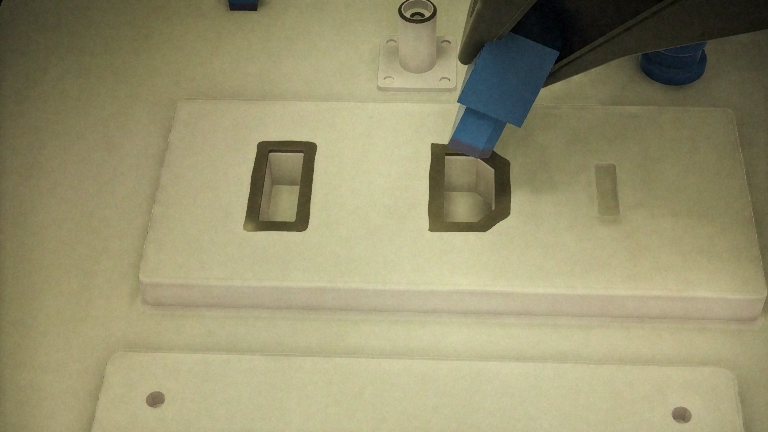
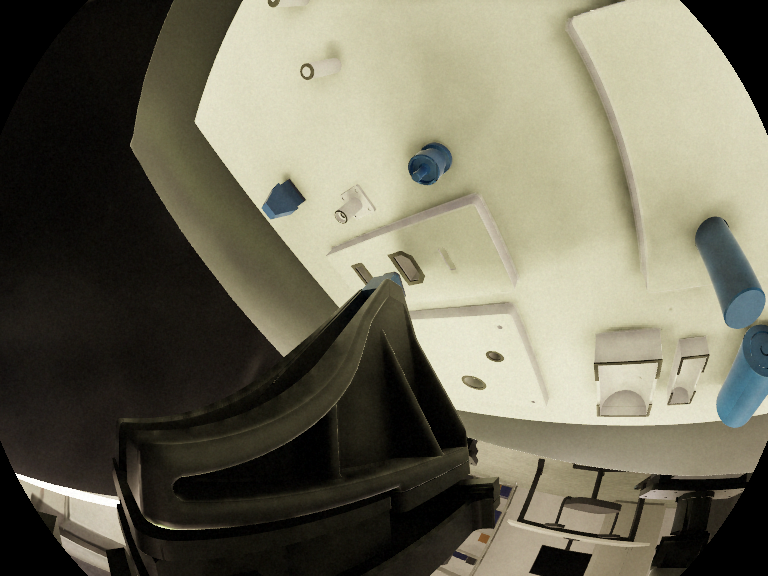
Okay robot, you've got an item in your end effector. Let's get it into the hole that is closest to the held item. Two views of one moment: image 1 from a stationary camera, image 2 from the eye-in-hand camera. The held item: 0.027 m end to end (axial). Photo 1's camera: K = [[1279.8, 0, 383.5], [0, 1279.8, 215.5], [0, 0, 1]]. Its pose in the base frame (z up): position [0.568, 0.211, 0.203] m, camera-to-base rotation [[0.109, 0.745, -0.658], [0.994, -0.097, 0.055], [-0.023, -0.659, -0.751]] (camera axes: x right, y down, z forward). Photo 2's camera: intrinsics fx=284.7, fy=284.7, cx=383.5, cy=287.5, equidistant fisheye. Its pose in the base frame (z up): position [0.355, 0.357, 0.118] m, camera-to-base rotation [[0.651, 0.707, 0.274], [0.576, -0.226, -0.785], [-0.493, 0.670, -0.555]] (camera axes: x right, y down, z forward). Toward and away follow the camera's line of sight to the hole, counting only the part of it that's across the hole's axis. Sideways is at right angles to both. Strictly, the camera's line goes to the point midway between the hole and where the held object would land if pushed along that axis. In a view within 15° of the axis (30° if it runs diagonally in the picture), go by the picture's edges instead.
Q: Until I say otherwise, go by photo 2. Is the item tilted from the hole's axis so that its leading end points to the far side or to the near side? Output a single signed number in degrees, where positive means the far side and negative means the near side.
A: 25
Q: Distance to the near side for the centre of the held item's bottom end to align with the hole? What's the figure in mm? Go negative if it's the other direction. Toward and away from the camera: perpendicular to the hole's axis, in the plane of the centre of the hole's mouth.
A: -0.1
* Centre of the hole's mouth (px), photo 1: (469, 186)
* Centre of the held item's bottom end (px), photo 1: (472, 134)
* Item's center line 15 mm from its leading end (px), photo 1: (504, 68)
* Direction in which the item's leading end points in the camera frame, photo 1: [-0.35, 0.76, 0.55]
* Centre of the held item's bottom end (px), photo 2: (396, 286)
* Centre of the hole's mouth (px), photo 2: (408, 268)
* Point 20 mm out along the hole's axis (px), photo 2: (390, 292)
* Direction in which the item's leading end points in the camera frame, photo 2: [0.33, -0.40, 0.85]
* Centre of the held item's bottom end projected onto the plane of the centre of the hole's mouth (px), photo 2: (408, 268)
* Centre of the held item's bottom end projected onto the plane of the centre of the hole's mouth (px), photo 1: (470, 187)
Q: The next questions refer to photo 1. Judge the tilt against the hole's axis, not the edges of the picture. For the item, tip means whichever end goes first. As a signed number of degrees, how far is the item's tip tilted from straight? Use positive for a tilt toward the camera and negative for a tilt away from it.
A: +14°
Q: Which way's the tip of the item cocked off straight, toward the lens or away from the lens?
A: Toward
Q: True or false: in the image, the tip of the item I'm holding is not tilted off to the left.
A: False
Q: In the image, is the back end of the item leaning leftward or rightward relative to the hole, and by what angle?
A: Rightward, 21°
